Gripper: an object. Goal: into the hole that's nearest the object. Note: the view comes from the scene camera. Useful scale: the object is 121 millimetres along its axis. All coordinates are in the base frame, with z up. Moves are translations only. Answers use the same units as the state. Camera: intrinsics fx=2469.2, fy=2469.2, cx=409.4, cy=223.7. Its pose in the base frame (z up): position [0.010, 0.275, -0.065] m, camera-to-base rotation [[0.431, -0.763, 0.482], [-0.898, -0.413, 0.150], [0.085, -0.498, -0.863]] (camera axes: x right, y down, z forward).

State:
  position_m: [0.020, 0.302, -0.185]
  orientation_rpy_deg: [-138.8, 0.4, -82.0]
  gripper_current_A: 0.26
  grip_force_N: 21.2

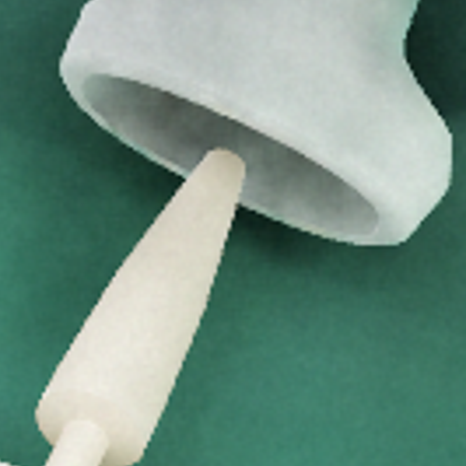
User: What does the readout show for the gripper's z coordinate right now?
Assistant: -0.185
